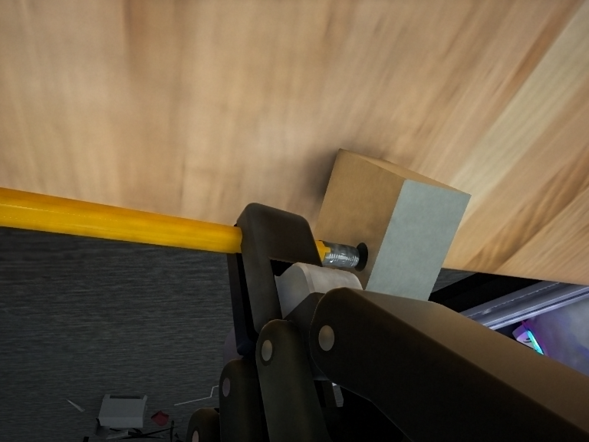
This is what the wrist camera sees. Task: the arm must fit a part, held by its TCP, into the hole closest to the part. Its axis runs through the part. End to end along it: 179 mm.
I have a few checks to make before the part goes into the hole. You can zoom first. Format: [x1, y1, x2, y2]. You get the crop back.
[290, 200, 390, 300]
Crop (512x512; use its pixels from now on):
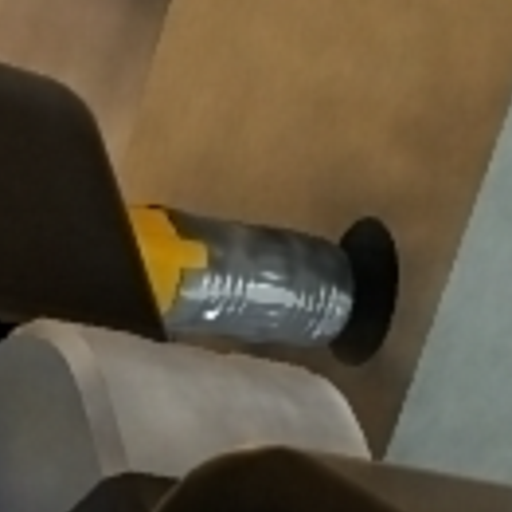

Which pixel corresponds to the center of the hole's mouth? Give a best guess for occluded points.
(359,291)

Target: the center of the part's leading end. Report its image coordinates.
(316,292)

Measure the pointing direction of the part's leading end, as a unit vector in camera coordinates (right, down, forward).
[0.80, 0.16, 0.58]

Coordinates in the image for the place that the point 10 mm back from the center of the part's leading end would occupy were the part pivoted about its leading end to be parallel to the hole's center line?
(183,270)

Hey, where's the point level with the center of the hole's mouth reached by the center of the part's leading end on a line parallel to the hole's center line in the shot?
(361,300)

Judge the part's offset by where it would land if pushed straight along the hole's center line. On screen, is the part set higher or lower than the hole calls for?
lower

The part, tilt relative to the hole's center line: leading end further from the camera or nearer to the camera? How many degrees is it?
19° further

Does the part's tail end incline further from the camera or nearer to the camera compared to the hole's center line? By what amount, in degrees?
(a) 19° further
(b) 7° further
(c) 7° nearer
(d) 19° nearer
d
